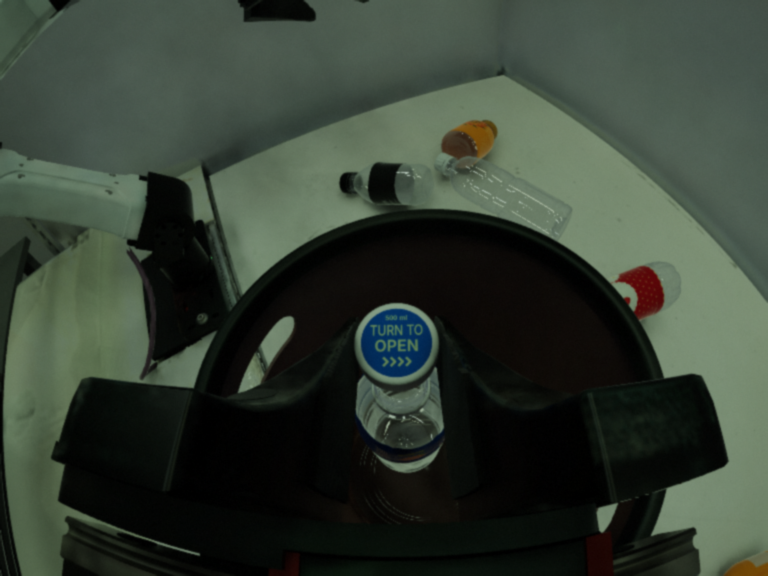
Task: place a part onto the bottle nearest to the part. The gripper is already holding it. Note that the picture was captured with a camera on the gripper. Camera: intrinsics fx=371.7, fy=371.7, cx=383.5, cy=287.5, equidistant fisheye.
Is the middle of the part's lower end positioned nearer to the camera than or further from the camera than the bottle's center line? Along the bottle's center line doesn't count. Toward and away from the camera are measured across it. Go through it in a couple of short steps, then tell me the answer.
Bottom at [397, 351], bottle at [399, 376]
Gap along the axis ≈ 35.7 mm
Pushed straight on, it lands at [401, 381]
Its miss has a component of 4.6 px nearer to the camera
Scale that way ≈ 1.98 px/mm
Offset = 4.6 / 1.98 = 2.3 mm
Answer: nearer

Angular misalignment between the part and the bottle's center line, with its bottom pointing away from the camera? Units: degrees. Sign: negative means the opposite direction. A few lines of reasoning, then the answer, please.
If it were straight, the part would be seen about 23° from end-on
It's seen about 13° from end-on
Its top leans 23 - 13 = 10° nearer to the camera, so its bottom points further from the camera
Answer: +10
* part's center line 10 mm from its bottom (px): [396, 345]
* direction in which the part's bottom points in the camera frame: [0.06, 0.39, 0.92]
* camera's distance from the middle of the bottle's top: 17.8 cm
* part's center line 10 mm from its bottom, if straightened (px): [396, 341]
